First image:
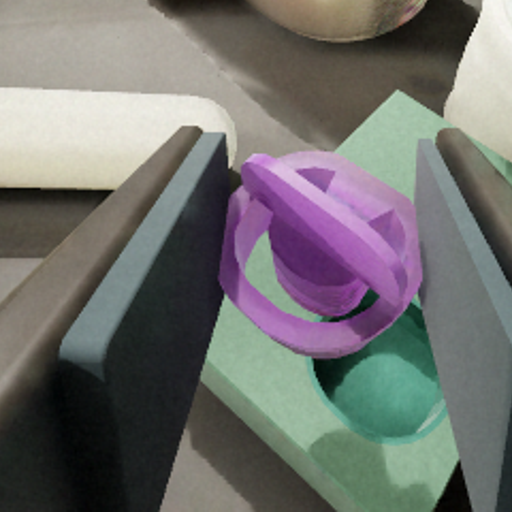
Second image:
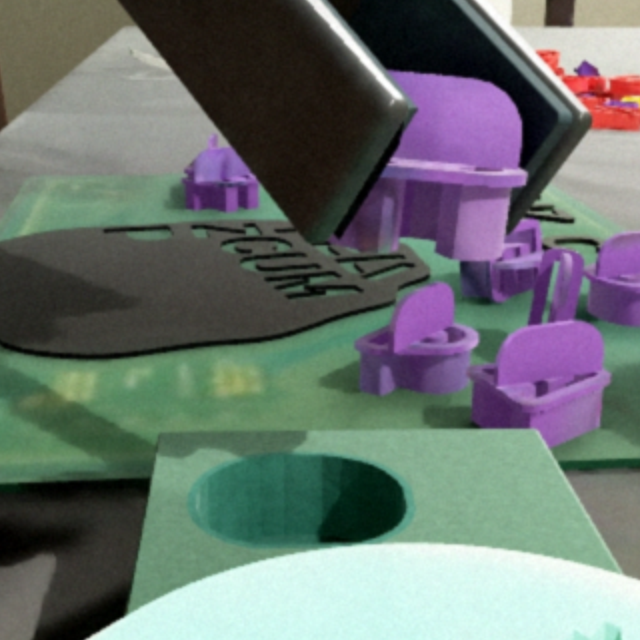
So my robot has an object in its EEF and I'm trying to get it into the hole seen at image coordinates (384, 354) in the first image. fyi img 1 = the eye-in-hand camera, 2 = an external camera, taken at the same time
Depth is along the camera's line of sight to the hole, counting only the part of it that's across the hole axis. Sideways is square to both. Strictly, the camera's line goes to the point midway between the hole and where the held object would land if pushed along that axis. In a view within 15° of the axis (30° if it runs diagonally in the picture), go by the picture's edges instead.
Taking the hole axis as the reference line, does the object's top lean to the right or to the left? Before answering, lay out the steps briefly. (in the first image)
Leading end at (321, 271)
20 mm back along its center line: (320, 206)
If it were straight, that would be at (340, 206)
The difference has a component of 16.7 px to the left
At about 7.93 px/mm, that's 16.7 / 7.93 = 2.1 mm
Its top leans asin(2.1 / 20) = 6° that way, so its leading end points to the right
Final answer: left
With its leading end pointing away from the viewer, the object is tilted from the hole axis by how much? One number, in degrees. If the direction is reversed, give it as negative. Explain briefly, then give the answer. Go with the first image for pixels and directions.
Leading end at (321, 271)
20 mm back along its center line: (320, 206)
If it were straight, that would be at (340, 206)
The difference has a component of 9.5 px toward the viewer
At about 7.02 px/mm, that's 9.5 / 7.02 = 1.4 mm
Its top leans asin(1.4 / 20) = 4° that way, so its leading end points away from the viewer
Final answer: +4
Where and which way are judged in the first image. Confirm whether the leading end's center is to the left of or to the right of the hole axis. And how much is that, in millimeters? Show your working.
Leading end at (321, 271), hole at (384, 354)
Gap along the axis ≈ 34.8 mm
Pushed straight in, it lands at (301, 340)
Its miss has a component of 81.1 px to the left
Scale that way ≈ 4.96 px/mm
Offset = 81.1 / 4.96 = 16.4 mm
Final answer: left, 16.4 mm
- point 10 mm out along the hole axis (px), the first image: (395, 339)
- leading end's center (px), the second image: (409, 242)
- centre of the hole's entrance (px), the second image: (301, 497)
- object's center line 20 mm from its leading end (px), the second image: (427, 97)
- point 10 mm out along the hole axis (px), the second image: (302, 432)
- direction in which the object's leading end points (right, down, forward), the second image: [-0.09, 0.97, 0.24]
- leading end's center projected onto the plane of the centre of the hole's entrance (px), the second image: (400, 469)
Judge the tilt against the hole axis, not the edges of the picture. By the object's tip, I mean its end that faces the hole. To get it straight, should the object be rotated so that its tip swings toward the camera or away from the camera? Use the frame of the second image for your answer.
Away from the camera
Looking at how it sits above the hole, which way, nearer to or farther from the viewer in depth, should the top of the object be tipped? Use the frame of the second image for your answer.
Toward the viewer
